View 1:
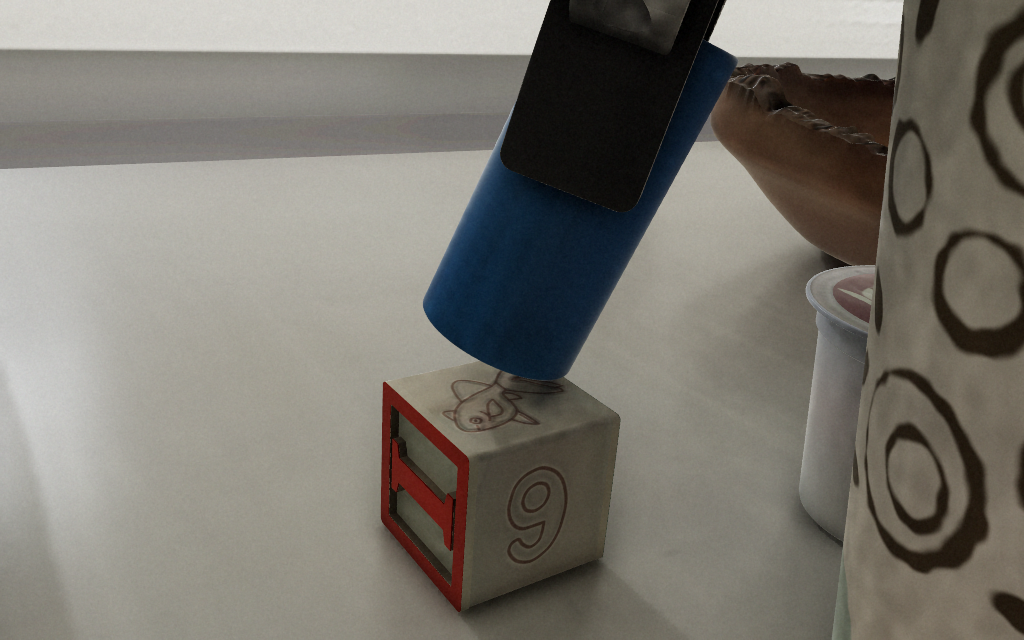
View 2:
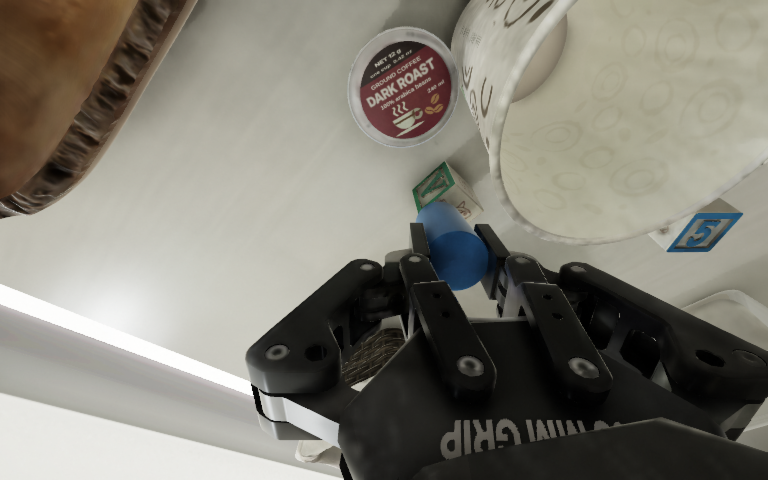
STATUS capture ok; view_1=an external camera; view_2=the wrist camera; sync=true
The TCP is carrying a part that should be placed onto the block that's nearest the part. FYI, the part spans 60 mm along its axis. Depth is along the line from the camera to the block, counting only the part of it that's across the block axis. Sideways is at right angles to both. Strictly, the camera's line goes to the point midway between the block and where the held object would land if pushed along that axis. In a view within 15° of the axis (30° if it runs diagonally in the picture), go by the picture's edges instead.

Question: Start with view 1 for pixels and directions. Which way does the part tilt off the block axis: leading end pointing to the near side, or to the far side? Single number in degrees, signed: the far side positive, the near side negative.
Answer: -0.6
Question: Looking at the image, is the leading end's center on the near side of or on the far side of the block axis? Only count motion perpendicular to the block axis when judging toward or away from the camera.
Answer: far side
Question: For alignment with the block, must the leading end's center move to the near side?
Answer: yes
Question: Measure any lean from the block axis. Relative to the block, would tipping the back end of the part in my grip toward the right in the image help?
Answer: No
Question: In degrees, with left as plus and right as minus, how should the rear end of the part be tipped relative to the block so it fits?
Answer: +21.7°
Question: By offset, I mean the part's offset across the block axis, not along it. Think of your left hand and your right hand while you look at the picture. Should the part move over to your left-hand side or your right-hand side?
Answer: It should move over to the right-hand side.
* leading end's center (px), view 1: (496, 335)
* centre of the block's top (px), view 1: (499, 396)
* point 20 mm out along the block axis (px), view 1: (507, 288)
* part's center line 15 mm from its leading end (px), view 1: (533, 263)
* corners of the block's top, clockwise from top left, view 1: (381, 378), (523, 349), (622, 415), (469, 458)
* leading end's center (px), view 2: (438, 224)
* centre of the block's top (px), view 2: (451, 212)
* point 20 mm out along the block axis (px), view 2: (459, 232)
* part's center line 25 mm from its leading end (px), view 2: (444, 237)
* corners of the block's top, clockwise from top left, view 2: (418, 214), (455, 183), (484, 210), (448, 238)
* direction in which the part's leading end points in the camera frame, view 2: [0.02, -0.32, 0.95]
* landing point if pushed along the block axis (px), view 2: (436, 217)
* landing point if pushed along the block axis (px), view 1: (493, 371)
